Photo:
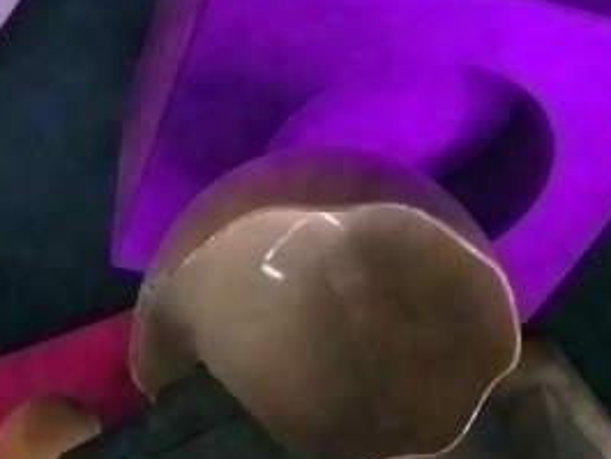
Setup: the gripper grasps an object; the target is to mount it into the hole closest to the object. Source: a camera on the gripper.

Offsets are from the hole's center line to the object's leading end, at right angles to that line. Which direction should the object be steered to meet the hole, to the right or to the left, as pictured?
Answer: It should be steered to the right.
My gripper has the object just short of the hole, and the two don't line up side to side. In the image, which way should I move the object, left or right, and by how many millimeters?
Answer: Right, 14.4 mm
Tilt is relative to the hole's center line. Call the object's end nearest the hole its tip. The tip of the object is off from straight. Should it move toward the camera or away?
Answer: toward
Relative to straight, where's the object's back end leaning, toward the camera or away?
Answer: It's leaning toward the camera.
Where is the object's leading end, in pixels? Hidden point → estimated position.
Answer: (313, 220)
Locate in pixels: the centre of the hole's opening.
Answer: (408, 180)
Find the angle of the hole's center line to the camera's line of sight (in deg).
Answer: 48°
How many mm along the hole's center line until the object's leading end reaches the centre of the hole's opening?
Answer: 5.4 mm
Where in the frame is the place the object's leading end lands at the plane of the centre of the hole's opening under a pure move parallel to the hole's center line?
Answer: (309, 193)
